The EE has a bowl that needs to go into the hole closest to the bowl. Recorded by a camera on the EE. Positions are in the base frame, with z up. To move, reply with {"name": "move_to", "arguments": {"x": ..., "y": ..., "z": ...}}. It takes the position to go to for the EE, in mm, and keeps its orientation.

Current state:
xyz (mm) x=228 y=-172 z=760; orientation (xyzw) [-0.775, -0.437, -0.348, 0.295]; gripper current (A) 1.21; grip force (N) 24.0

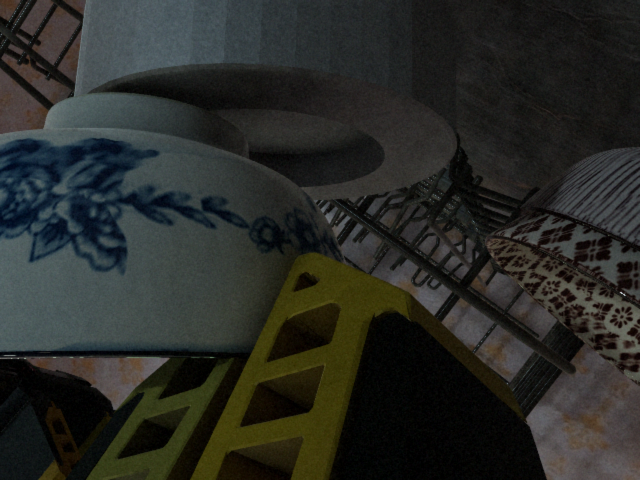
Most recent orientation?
[-0.775, -0.437, -0.348, 0.295]
